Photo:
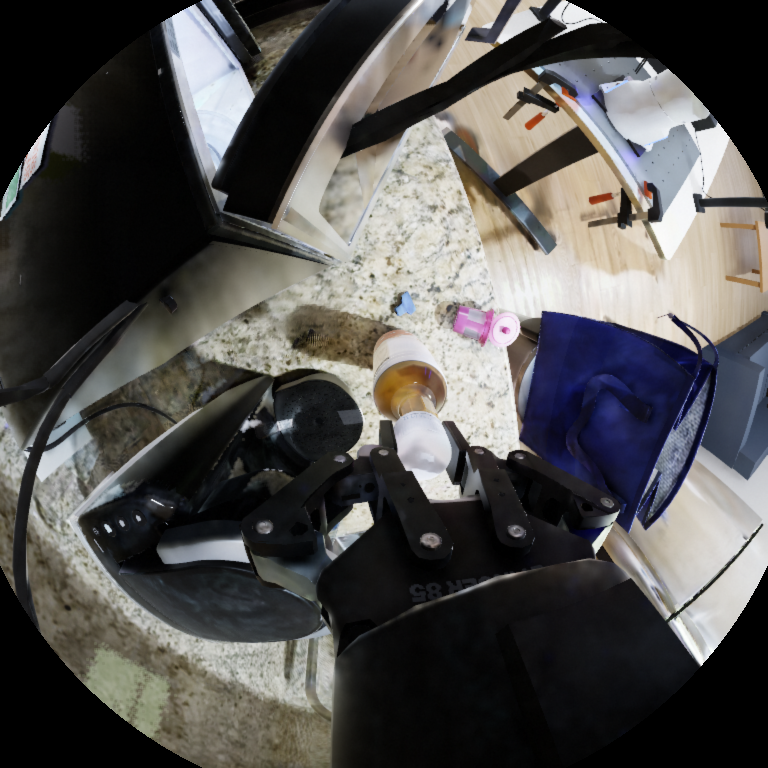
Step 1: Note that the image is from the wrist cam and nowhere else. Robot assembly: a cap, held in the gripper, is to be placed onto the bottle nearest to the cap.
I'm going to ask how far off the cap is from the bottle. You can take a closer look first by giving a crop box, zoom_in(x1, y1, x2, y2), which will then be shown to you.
zoom_in(310, 330, 470, 490)
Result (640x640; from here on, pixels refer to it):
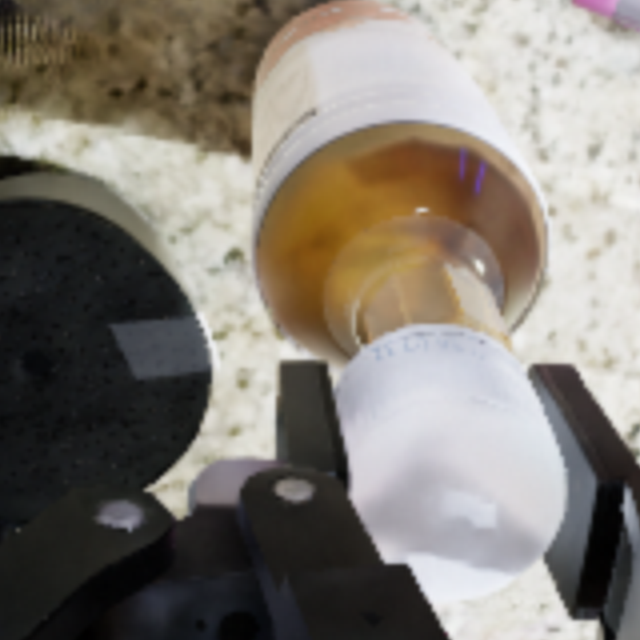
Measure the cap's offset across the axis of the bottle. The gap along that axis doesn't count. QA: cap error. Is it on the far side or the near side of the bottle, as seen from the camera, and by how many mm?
Near side, 13.9 mm
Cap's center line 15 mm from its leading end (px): (441, 472)
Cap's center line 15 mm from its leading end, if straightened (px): (446, 481)
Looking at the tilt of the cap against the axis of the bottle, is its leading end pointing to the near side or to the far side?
Far side
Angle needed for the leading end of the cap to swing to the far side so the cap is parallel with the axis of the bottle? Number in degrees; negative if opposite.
-6
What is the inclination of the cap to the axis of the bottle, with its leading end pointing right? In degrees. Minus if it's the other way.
1
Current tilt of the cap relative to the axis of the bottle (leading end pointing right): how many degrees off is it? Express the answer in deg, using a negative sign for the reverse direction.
1
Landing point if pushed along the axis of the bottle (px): (404, 317)
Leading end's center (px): (431, 423)
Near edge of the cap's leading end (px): (404, 327)
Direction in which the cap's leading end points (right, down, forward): [0.02, -0.26, 0.96]
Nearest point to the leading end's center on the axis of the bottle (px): (482, 491)
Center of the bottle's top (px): (448, 379)
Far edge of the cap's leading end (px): (457, 512)
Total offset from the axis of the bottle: 14.6 mm
